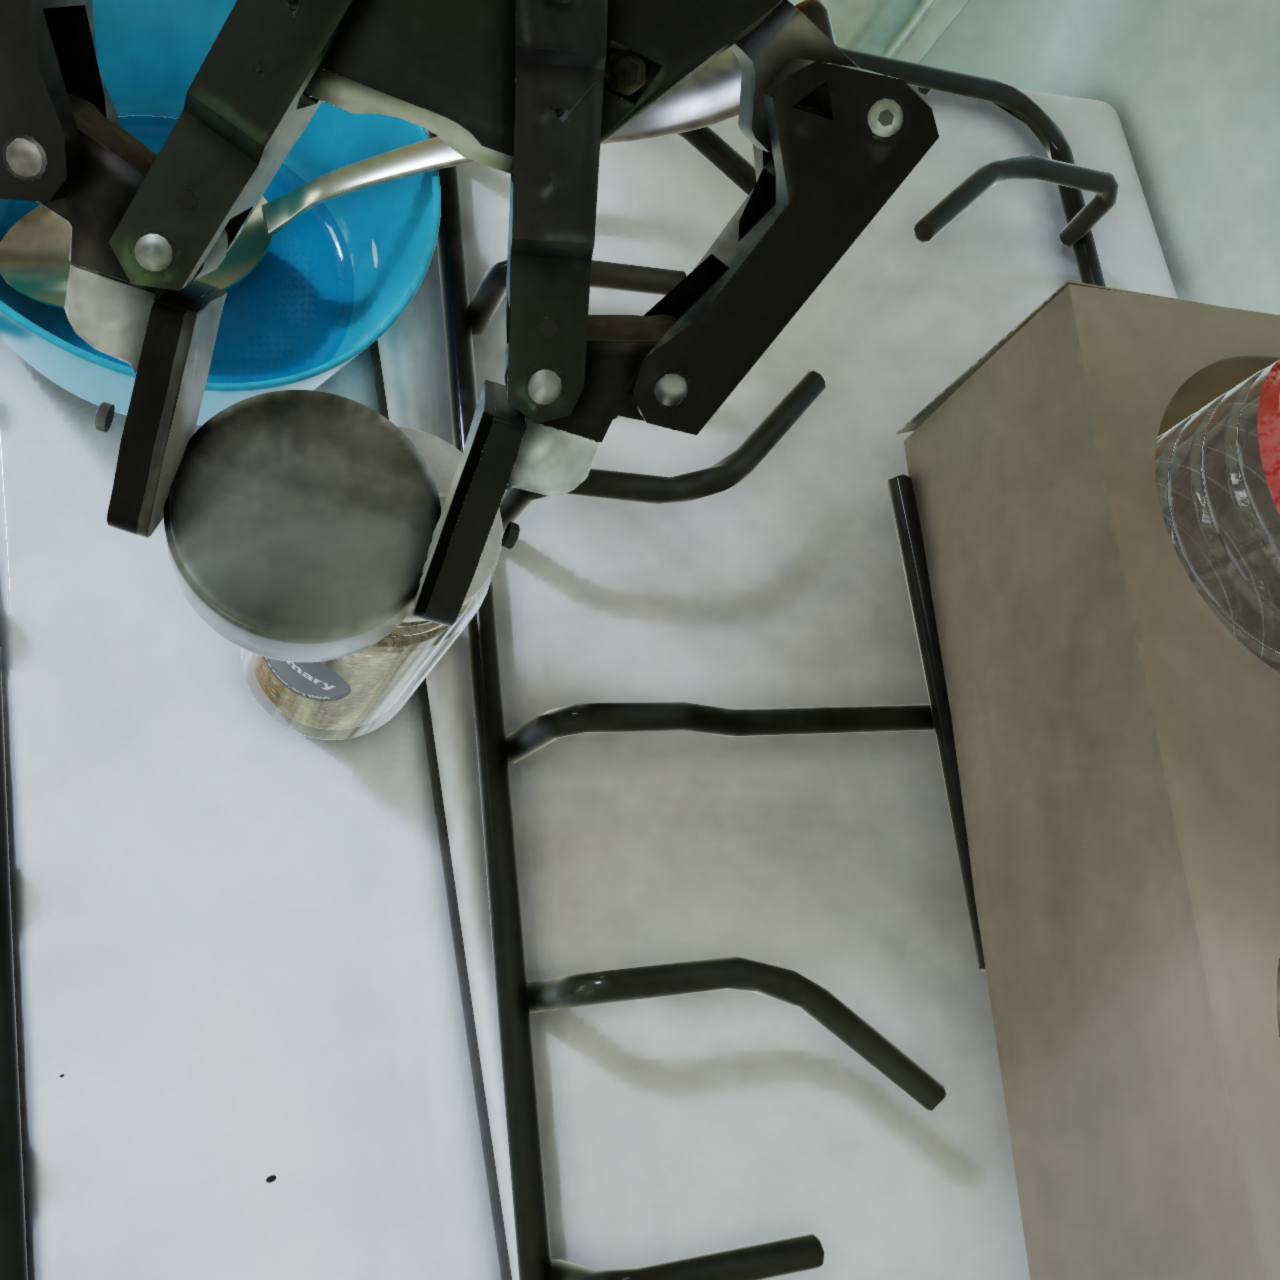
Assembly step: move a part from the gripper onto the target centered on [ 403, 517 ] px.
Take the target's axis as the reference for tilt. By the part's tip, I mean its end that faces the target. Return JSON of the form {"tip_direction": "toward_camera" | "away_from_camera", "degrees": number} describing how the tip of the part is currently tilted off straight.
{"tip_direction": "away_from_camera", "degrees": 5}
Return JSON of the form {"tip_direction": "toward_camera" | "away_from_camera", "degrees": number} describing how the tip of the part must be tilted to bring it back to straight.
{"tip_direction": "toward_camera", "degrees": 5}
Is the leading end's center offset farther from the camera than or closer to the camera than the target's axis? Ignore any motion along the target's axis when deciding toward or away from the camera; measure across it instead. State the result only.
Closer
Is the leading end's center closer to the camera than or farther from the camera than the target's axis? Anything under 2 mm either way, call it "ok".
Closer
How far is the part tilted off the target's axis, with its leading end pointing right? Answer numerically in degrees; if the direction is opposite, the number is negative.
4
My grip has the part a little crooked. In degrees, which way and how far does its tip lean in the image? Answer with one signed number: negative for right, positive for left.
-4°
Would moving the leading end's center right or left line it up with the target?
Right
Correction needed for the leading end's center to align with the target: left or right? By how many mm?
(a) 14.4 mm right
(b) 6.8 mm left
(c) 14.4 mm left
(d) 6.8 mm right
a
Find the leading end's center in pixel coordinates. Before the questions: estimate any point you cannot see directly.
(304, 539)
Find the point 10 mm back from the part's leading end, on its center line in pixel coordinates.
(306, 519)
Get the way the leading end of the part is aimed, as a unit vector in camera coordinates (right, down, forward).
[-0.28, 0.26, 0.92]
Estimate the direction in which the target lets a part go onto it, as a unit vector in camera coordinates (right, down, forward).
[-0.37, 0.30, 0.88]
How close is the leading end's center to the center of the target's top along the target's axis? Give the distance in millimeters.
5.6 mm
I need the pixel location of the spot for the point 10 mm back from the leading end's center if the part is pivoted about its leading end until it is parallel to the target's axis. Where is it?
(312, 517)
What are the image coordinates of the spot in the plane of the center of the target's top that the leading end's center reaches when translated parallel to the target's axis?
(299, 551)
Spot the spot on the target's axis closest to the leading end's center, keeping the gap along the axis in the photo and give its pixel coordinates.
(410, 505)
